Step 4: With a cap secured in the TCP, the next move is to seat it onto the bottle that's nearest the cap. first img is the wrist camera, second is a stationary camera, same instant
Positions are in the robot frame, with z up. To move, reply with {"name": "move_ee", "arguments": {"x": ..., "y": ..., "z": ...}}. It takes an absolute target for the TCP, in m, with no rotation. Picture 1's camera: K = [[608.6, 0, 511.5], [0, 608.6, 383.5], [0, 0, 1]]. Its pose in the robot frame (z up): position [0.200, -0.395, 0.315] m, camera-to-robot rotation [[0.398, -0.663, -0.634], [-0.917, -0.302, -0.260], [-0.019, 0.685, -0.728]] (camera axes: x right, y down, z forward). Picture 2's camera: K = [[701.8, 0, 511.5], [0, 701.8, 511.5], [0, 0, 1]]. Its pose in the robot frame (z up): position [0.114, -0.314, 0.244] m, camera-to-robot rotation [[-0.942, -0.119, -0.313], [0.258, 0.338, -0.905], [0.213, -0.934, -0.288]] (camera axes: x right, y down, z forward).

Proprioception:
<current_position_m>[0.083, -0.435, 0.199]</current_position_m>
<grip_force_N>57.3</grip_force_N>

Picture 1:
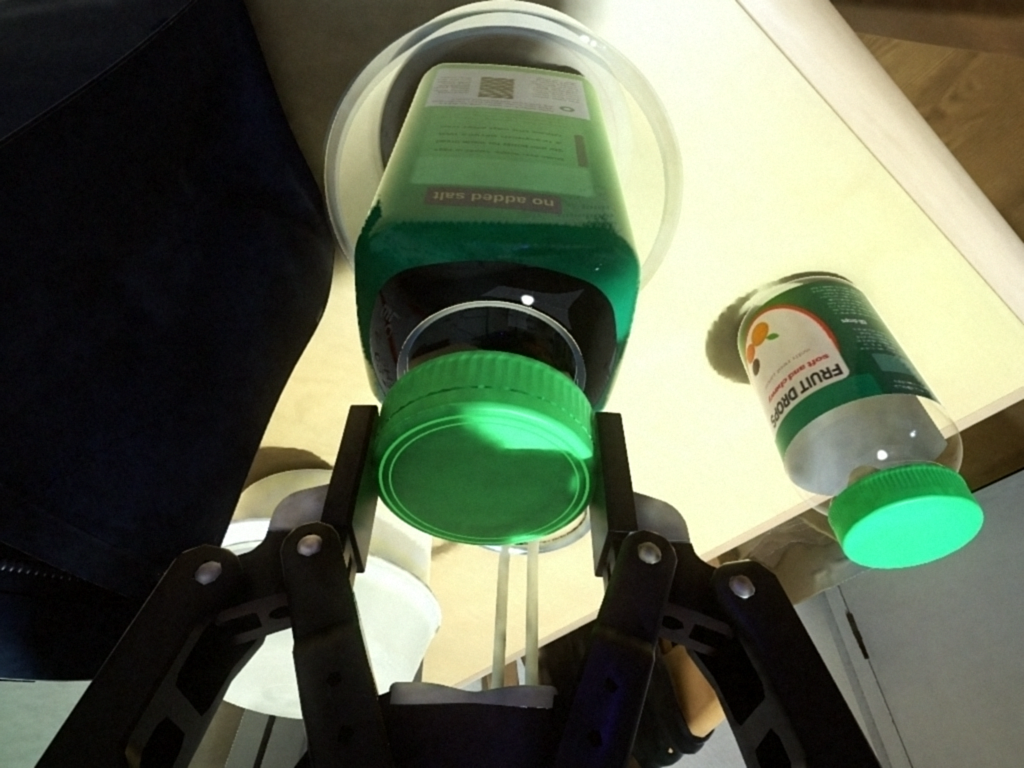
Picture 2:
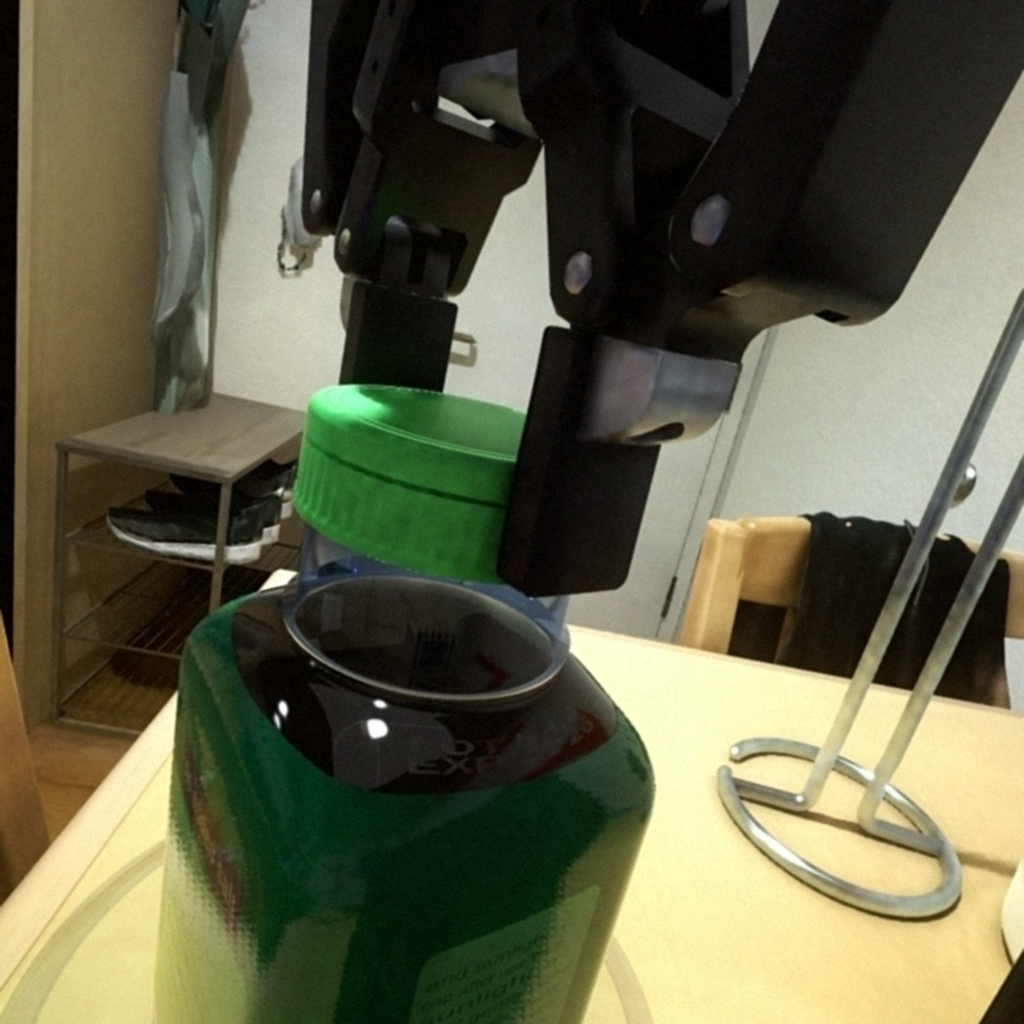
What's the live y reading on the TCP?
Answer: -0.435 m

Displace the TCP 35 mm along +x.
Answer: {"name": "move_ee", "arguments": {"x": 0.118, "y": -0.435, "z": 0.199}}

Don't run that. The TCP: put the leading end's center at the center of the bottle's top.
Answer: {"name": "move_ee", "arguments": {"x": 0.084, "y": -0.435, "z": 0.180}}
